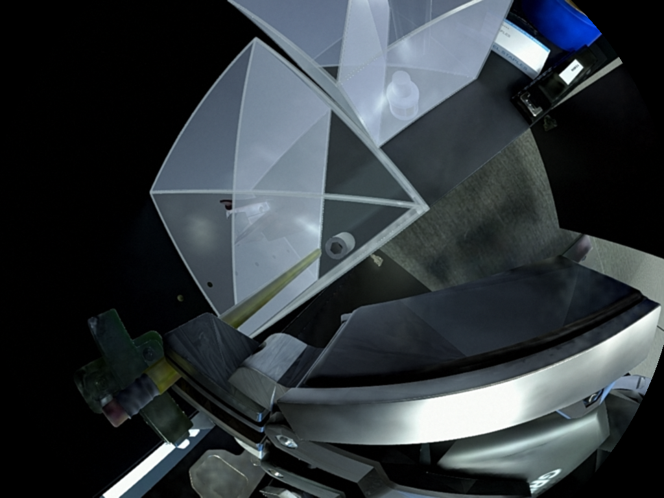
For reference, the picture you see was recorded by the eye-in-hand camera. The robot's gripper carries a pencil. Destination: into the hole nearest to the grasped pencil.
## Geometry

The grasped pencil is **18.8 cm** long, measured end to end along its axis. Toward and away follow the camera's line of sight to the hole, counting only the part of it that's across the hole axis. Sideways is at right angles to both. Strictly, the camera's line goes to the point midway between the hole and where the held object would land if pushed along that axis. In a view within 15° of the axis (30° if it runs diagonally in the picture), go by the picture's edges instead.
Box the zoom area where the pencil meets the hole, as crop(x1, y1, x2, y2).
crop(260, 160, 360, 260)
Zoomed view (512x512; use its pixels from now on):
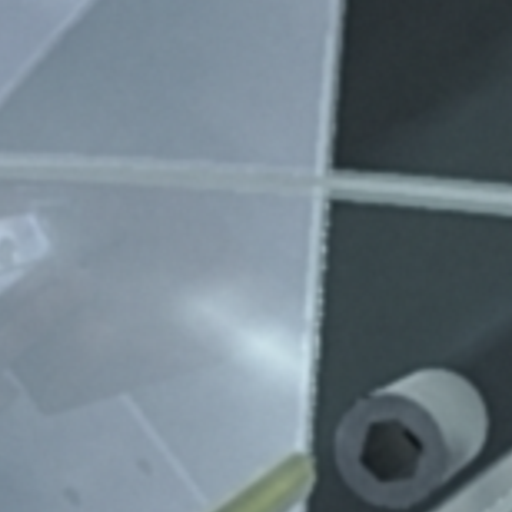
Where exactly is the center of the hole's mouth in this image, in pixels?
(389, 451)
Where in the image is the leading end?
(313, 458)
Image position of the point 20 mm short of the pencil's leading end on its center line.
(276, 487)
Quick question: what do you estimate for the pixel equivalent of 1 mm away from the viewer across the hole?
4.8
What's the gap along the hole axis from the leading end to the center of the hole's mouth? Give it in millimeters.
33.0 mm
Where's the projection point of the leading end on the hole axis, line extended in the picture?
(330, 488)
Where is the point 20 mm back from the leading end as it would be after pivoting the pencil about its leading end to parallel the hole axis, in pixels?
(267, 483)
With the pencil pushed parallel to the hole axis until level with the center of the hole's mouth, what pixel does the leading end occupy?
(374, 425)
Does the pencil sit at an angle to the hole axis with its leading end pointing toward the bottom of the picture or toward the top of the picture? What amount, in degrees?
3 degrees up
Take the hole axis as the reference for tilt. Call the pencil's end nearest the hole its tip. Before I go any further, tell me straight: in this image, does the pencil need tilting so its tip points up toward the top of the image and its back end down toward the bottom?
No
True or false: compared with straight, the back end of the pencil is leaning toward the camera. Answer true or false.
true
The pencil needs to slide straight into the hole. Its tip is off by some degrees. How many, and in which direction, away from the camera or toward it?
3 degrees, away from the camera.
